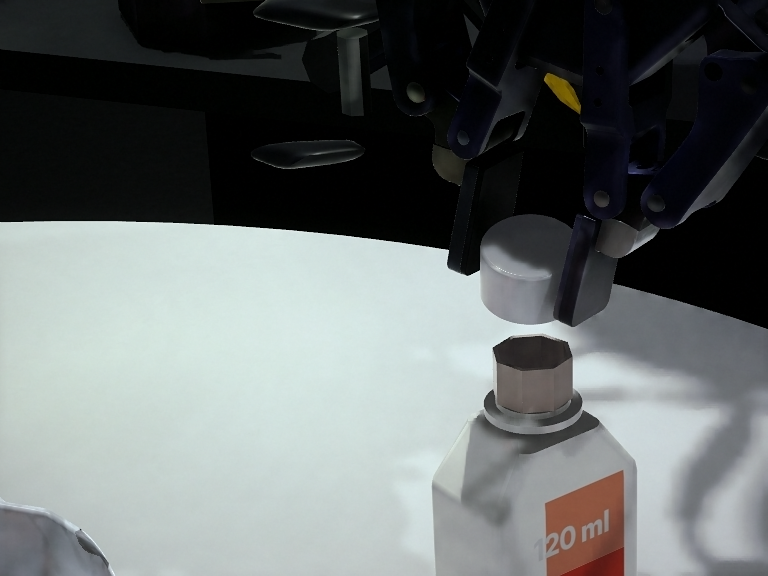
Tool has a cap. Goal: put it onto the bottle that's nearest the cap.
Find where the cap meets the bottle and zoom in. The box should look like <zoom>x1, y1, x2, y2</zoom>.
<zoom>450, 210, 660, 420</zoom>
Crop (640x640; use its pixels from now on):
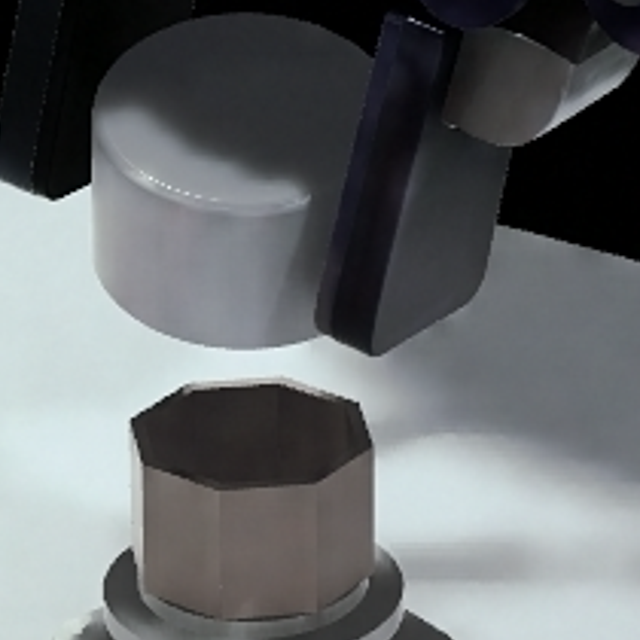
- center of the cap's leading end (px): (244, 245)
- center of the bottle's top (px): (250, 432)
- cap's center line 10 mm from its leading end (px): (245, 169)
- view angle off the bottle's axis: 62 deg
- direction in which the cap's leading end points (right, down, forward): [0.03, 0.74, 0.67]
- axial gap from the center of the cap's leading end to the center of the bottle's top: 21 mm
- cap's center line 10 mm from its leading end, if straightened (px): (242, 154)
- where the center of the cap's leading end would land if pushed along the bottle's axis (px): (248, 429)
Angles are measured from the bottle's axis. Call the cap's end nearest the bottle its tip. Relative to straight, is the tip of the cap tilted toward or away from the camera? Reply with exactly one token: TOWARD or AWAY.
AWAY
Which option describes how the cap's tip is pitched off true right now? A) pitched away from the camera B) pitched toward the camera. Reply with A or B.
A
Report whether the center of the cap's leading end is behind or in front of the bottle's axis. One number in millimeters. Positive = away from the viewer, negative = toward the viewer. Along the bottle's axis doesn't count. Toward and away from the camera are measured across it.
0
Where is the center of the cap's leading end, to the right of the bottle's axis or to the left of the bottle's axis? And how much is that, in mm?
0 mm
